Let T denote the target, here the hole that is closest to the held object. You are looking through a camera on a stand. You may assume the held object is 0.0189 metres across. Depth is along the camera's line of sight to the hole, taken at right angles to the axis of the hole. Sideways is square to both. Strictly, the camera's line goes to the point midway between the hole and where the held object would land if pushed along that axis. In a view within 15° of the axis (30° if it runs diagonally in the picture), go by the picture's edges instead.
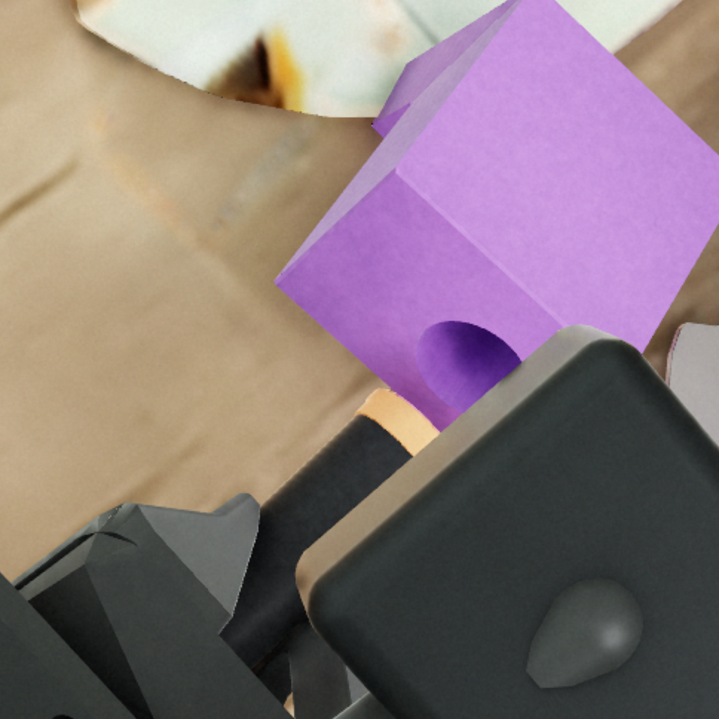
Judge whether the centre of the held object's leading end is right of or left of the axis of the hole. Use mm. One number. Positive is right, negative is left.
-1.7

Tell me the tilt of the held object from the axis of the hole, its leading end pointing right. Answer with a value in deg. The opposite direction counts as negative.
+12

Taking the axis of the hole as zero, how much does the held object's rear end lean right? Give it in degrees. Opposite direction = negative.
-12

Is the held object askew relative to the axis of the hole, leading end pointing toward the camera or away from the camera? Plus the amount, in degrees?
26 degrees toward

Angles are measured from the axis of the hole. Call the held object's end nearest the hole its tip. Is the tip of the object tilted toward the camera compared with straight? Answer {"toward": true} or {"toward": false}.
{"toward": true}

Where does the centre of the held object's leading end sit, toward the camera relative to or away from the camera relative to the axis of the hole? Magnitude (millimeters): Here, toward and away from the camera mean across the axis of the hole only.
12.4 mm away
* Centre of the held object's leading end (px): (419, 430)
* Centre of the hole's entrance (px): (471, 370)
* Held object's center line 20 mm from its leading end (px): (330, 515)
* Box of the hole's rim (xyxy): [415, 320, 529, 419]
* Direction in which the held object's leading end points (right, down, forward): [0.70, -0.67, 0.23]
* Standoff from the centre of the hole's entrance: 5.6 mm
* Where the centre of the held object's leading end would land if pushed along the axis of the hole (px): (434, 408)
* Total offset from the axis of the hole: 12.6 mm
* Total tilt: 28 degrees
